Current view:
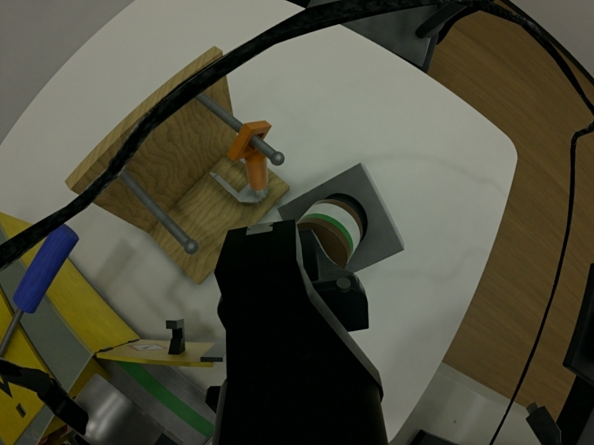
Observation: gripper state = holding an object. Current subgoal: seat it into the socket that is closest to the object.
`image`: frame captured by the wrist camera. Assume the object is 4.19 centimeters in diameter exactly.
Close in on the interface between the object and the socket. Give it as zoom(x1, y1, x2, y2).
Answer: zoom(290, 190, 390, 290)
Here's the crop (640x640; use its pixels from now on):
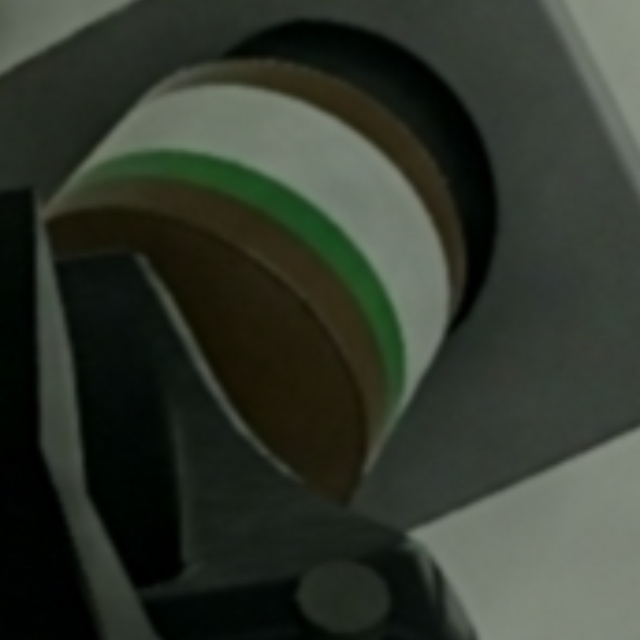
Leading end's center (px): (289, 220)
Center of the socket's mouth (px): (307, 211)
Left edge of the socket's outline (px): (124, 203)
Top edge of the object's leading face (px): (258, 53)
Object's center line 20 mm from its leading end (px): (217, 322)
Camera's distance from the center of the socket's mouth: 22.7 cm
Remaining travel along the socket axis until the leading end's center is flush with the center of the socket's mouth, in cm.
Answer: Unclear when looking along the axis: probably 0.7 to 3.1 cm. A side view would help.
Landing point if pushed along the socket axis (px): (310, 208)
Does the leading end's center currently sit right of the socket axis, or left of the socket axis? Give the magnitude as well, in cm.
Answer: 0.0 cm
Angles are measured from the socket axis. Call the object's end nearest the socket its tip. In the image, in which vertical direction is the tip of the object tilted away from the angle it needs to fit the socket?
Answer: Up
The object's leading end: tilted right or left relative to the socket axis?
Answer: Right
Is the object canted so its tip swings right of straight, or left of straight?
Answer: Right
